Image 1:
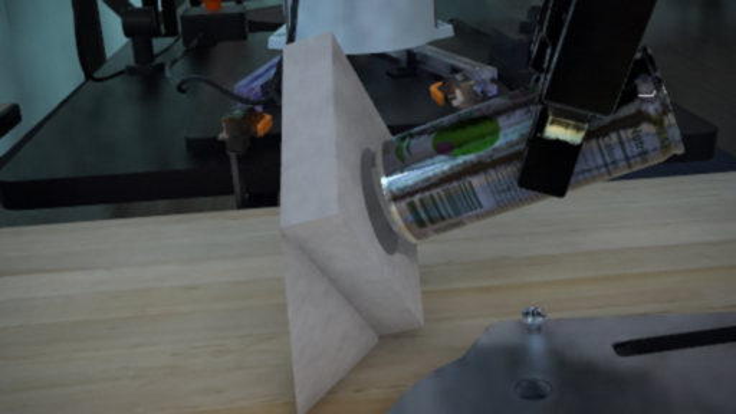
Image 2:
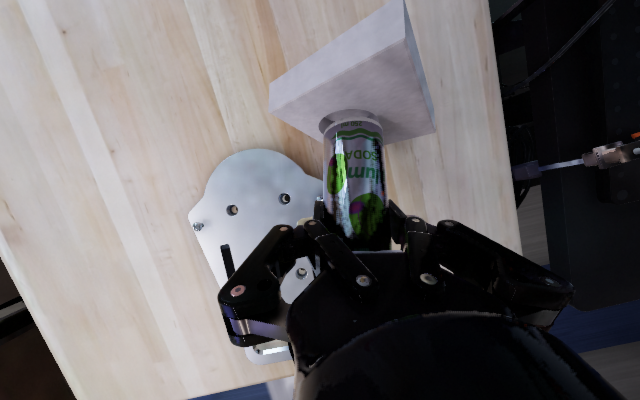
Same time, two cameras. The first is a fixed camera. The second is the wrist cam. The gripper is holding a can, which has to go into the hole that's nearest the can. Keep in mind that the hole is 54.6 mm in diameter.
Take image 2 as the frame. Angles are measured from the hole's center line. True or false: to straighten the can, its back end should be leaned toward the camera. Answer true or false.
false
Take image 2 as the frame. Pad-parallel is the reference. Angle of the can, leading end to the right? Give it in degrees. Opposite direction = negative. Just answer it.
1.9
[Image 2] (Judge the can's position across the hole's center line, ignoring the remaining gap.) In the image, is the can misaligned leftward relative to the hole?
No
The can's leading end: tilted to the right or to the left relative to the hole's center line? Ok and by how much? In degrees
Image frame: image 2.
0.8° left
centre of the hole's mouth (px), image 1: (380, 201)
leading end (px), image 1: (390, 195)
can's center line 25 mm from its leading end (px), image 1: (436, 178)
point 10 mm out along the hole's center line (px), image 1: (399, 196)
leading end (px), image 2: (352, 131)
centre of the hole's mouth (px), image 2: (348, 126)
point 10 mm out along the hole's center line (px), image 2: (348, 137)
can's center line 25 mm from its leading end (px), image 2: (353, 156)
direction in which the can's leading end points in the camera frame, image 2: [0.01, -0.97, 0.23]
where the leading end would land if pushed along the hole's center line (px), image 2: (352, 126)
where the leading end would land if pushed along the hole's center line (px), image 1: (380, 197)
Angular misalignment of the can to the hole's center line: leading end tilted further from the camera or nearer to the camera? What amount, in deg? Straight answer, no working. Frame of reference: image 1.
1.9° further
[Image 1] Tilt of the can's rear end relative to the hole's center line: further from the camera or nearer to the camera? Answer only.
nearer
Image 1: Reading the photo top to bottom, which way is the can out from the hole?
Toward the top
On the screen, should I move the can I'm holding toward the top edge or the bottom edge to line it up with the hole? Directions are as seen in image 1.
bottom
